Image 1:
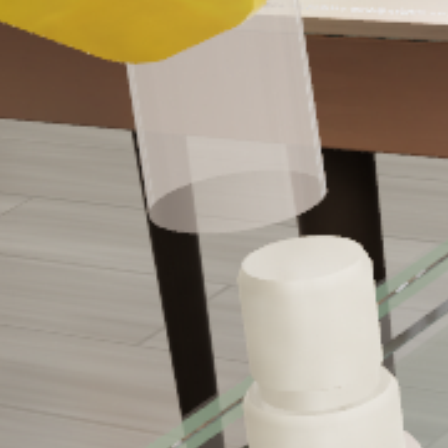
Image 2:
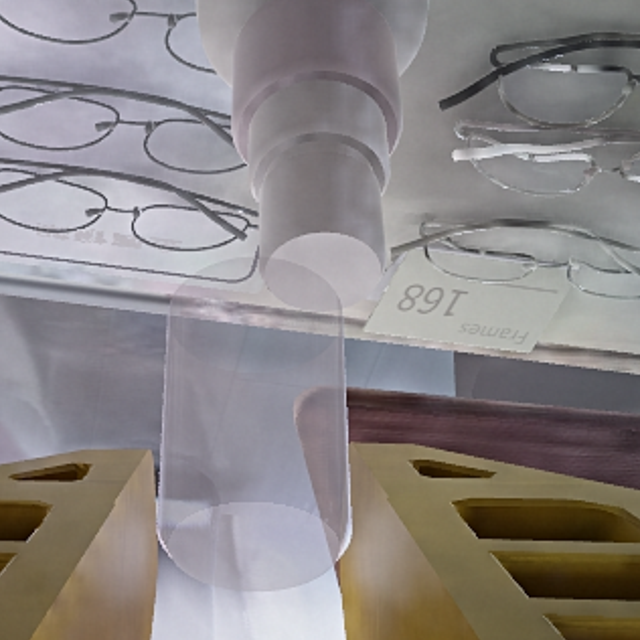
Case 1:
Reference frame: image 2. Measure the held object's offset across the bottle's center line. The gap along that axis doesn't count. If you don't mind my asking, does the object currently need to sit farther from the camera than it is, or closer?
farther
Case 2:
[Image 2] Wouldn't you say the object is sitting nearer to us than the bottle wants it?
Yes
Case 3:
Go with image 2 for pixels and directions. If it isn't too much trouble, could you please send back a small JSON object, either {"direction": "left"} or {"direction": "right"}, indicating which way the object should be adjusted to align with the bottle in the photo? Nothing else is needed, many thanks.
{"direction": "right"}
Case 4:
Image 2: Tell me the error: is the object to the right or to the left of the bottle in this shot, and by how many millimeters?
To the left, 6.6 millimeters
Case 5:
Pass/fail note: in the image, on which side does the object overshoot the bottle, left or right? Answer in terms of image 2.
Left
